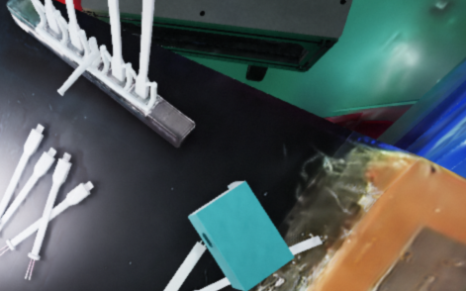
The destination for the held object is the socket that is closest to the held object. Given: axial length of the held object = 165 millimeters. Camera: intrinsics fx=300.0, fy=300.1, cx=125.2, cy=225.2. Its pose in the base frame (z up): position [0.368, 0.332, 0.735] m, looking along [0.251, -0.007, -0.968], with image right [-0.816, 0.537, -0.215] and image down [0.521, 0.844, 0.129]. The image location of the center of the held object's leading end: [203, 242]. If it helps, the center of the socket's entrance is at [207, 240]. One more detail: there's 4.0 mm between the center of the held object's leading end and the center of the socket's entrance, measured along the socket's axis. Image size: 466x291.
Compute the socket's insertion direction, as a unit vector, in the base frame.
[-0.93, 0.00, -0.37]
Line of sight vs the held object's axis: 80°
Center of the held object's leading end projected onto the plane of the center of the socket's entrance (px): [209, 238]
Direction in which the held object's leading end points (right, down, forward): [0.56, -0.83, 0.08]
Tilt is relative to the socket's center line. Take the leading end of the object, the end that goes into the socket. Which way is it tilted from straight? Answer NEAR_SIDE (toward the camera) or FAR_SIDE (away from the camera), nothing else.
NEAR_SIDE
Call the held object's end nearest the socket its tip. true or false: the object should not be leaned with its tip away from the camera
false
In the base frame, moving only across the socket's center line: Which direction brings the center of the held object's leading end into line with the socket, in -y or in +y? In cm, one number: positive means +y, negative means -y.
0.11
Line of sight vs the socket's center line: 72°
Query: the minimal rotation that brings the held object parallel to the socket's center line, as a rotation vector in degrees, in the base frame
[9, -2, -22]
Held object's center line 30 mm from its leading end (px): [176, 283]
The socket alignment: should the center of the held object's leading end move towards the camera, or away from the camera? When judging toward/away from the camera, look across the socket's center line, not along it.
Away
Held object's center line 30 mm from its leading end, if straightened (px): [163, 269]
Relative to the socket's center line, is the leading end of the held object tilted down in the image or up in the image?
Up
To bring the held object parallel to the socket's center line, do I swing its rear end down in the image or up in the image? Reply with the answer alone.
Up
